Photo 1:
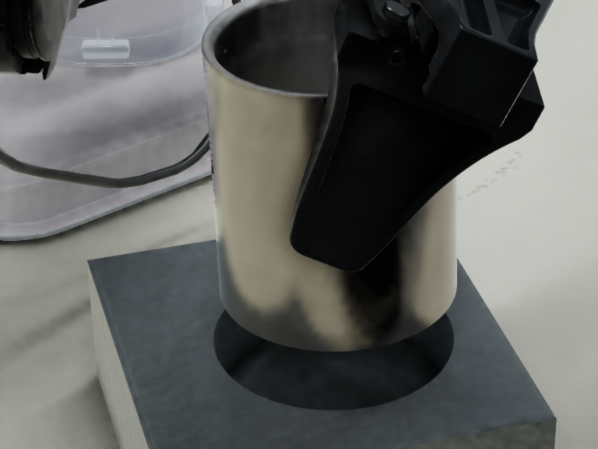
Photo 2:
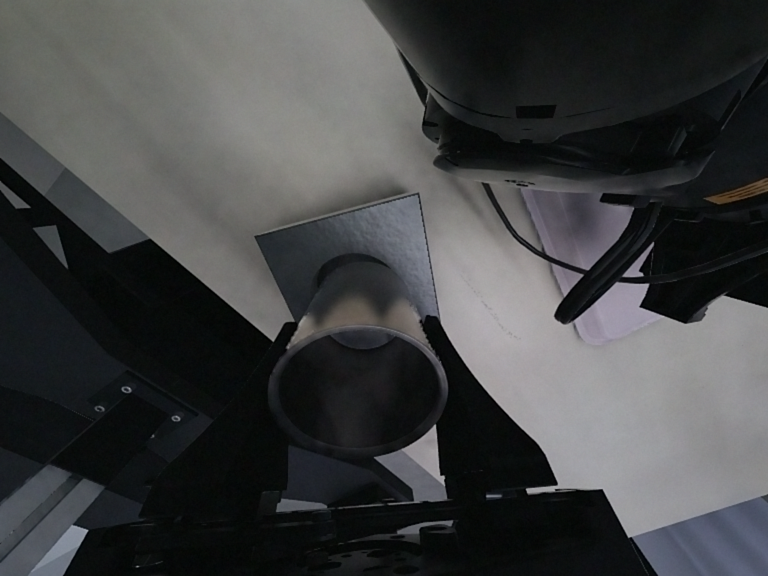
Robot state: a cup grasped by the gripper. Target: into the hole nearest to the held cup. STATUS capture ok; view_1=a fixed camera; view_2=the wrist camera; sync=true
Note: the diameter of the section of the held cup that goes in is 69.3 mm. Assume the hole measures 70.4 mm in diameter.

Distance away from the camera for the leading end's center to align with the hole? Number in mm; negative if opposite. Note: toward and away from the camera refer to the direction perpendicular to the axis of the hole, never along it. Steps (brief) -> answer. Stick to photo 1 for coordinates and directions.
Photo 1: leading end at (337, 283), hole at (333, 335)
Photo 2: leading end at (364, 308), hole at (356, 297)
Let g be the gap along the axis, d the offset away from photo 1's camera, and s the offset to the right in photo 1
s ≈ 1.4 mm
In photo 1 it looks 15.4 mm out along the axis: 0.81 g + 0.59 d = 15.4
In photo 2 it looks 6.6 mm across the axis (right is positive): 0.99 d + 0.16 s = 6.6
Solving: g = 14.3 mm, d = 6.4 mm
=> -6.4
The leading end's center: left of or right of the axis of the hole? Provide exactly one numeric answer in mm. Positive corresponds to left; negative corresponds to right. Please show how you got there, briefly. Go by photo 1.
Leading end at (337, 283), hole at (333, 335)
Gap along the axis ≈ 14.3 mm
Pushed straight in, it lands at (338, 322)
Its miss has a component of 4.8 px right
Scale that way ≈ 3.4 px/mm
Offset = 4.8 / 3.4 = 1.4 mm
=> -1.4
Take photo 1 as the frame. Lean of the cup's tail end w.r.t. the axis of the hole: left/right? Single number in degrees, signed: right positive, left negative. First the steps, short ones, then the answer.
Leading end at (337, 283)
50 mm back along its center line: (333, 132)
If it were straight, that would be at (336, 134)
The difference has a component of 3.7 px left
At about 3.59 px/mm, that's 3.7 / 3.59 = 1.0 mm
Its tail end leans asin(1.0 / 50) = 1° that way, so its leading end points right
=> -1
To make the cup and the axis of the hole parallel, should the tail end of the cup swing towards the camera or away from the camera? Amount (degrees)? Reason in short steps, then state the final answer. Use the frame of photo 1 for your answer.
Leading end at (337, 283)
50 mm back along its center line: (333, 132)
If it were straight, that would be at (336, 134)
The difference has a component of 2.0 px away from the camera
At about 1.8 px/mm, that's 2.0 / 1.8 = 1.1 mm
Its tail end leans asin(1.1 / 50) = 1° that way, so its leading end points towards the camera
=> towards, 1 degree
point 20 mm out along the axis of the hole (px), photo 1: (333, 279)
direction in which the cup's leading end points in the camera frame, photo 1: [0.04, 0.85, 0.52]
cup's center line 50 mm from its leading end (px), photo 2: (362, 352)
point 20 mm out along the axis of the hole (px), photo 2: (354, 310)
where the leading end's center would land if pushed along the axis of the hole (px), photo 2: (364, 299)
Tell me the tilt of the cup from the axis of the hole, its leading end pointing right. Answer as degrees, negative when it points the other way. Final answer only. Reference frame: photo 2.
-1
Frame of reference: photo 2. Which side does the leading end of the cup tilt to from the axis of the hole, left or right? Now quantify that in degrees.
left, 1 degree
